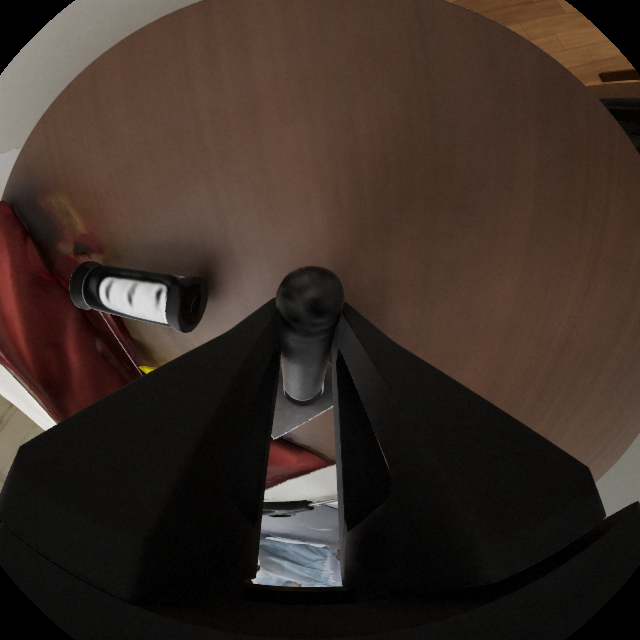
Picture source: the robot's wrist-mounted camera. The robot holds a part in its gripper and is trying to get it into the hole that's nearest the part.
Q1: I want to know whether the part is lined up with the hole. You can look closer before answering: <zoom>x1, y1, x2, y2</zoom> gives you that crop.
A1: <zoom>230, 300, 380, 450</zoom>
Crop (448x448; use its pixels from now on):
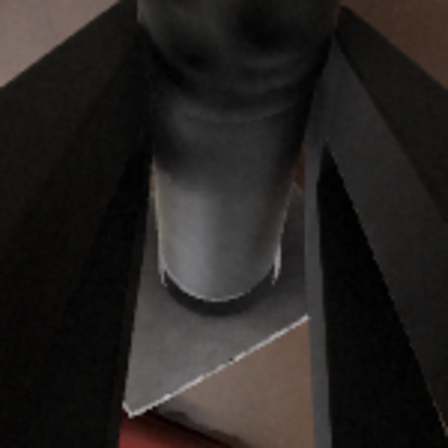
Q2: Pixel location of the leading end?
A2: [215, 257]
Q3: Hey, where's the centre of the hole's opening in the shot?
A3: [219, 258]
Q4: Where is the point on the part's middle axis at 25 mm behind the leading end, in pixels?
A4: [221, 169]
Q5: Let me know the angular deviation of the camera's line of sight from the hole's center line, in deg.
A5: 9
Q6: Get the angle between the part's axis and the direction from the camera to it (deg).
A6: 24
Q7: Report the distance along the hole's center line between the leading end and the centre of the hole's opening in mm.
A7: Can't tell exactly when looking along the axis: about 0 to 13 mm. A side view would help.
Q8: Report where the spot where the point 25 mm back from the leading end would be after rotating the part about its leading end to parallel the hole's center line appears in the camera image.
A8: [216, 222]
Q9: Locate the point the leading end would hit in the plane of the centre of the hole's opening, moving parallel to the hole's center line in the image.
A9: [215, 258]
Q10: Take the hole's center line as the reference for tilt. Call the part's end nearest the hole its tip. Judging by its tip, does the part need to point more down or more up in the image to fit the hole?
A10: up
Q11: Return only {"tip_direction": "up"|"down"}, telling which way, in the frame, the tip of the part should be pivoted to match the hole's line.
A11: {"tip_direction": "up"}
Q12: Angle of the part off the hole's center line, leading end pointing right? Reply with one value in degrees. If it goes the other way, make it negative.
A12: -1
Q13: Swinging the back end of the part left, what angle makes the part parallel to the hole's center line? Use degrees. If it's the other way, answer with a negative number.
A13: 1
